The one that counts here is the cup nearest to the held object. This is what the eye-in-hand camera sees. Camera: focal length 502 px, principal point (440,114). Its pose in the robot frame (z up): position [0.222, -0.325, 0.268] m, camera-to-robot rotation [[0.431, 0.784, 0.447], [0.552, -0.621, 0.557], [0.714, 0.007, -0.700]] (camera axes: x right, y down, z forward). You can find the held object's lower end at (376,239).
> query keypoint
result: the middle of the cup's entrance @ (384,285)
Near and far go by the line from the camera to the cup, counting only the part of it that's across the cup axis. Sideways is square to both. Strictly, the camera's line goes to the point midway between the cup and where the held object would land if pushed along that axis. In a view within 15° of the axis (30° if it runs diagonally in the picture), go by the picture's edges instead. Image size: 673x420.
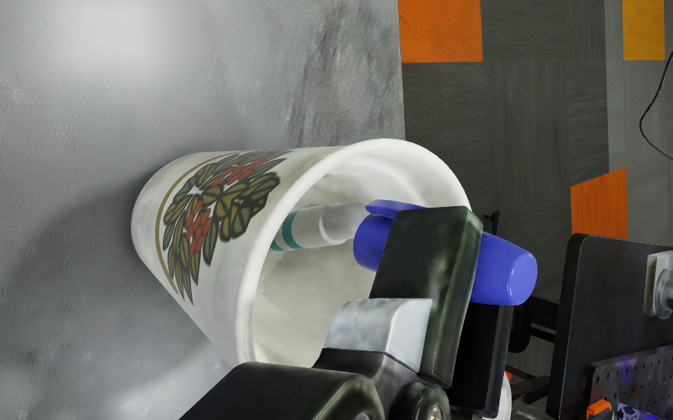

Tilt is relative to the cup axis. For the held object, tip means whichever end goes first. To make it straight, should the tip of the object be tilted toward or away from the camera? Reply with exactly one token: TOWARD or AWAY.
AWAY
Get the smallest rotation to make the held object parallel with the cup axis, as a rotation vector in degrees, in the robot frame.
[2, -3, 0]
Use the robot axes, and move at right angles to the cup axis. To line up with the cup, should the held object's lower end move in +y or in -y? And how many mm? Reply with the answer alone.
-y, 5 mm
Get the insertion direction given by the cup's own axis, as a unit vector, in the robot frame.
[0.00, 0.00, -1.00]
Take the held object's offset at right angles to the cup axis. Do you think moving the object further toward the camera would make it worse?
Yes
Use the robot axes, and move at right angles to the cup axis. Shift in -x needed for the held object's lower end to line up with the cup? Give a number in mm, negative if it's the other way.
-17
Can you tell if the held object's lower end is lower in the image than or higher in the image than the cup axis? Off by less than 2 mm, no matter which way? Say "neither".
higher
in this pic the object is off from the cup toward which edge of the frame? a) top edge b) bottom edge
a
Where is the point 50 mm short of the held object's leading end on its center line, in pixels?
(523,279)
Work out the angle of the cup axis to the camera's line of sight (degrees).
43°
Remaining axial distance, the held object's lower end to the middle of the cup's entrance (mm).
4 mm
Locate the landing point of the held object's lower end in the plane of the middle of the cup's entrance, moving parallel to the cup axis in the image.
(368,237)
